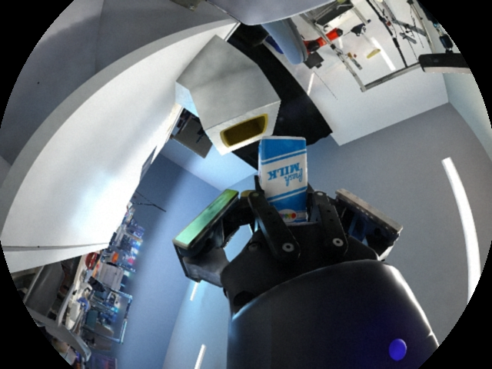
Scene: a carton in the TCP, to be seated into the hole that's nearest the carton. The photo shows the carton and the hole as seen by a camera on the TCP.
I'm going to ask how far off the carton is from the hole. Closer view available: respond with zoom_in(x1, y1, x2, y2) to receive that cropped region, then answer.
zoom_in(200, 60, 370, 230)
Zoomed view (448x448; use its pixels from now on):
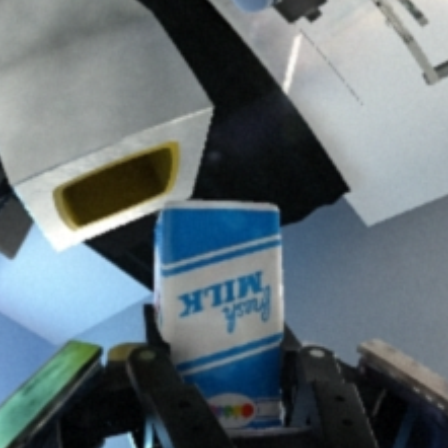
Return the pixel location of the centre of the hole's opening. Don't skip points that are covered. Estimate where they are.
(119, 190)
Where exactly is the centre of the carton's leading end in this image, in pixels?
(211, 215)
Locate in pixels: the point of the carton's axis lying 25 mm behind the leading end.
(213, 284)
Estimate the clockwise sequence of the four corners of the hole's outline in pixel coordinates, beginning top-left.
(55, 189), (175, 142), (168, 192), (74, 230)
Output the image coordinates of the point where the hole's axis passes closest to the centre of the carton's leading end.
(144, 244)
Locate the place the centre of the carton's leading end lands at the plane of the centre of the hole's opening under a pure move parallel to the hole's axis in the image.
(184, 162)
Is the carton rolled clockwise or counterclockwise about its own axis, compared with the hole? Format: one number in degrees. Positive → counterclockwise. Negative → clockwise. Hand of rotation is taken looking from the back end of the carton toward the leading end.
-1
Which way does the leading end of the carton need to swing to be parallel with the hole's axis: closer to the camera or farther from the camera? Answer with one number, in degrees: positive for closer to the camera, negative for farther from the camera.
-1
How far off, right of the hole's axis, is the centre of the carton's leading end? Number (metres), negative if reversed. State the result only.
0.026
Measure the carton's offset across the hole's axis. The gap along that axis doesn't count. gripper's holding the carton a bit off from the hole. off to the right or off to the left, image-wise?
to the right
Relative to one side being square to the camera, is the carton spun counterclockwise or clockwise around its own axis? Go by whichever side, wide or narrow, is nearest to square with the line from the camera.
clockwise
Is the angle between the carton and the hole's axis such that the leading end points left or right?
right
